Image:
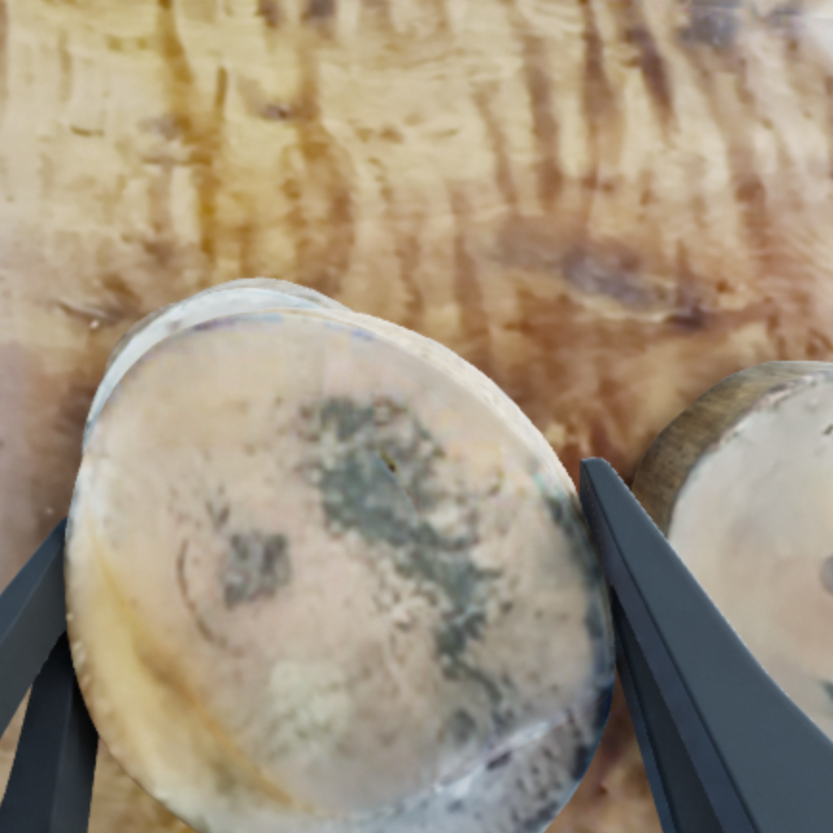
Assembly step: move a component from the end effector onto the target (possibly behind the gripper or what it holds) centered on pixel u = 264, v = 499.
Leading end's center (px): [350, 528]
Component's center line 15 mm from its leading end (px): [337, 559]
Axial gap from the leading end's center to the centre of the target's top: 8.7 mm
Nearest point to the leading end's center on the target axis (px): [256, 515]
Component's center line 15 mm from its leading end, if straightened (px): [346, 564]
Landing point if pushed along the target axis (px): [352, 511]
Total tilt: 5.3°
